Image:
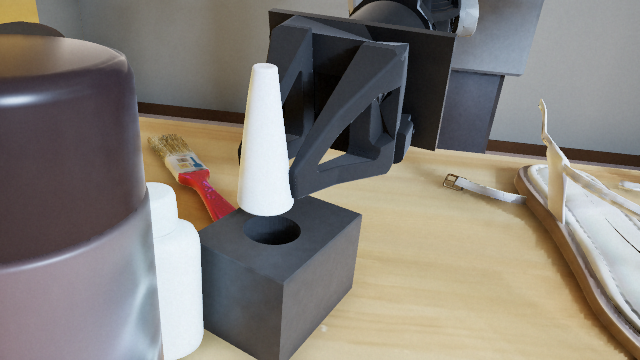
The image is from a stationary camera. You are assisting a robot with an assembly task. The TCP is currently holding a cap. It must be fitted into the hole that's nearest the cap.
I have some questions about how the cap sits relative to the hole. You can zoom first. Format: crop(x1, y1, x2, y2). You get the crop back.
crop(120, 0, 380, 260)
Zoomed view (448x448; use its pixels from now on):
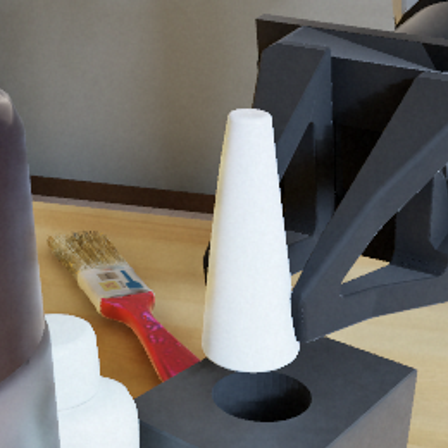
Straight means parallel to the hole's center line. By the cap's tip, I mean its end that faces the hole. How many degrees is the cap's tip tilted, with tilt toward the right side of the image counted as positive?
2°
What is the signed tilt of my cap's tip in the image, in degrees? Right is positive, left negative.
2°
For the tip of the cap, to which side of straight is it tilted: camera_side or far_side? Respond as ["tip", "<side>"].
["tip", "far_side"]
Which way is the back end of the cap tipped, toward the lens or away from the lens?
Toward the lens
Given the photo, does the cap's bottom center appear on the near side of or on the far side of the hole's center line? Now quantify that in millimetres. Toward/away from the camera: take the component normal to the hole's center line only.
far side, 5.2 mm
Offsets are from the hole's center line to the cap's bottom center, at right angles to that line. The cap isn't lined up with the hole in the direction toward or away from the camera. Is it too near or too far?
Too far
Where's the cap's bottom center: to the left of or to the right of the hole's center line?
left
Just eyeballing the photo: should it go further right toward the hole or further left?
It should go further right.
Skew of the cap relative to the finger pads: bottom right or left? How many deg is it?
0°
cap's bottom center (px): (250, 348)
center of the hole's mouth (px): (261, 394)
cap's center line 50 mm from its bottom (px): (249, 144)
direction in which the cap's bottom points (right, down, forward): [-0.06, 0.87, 0.49]
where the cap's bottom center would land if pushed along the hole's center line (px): (249, 383)
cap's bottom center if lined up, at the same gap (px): (263, 359)
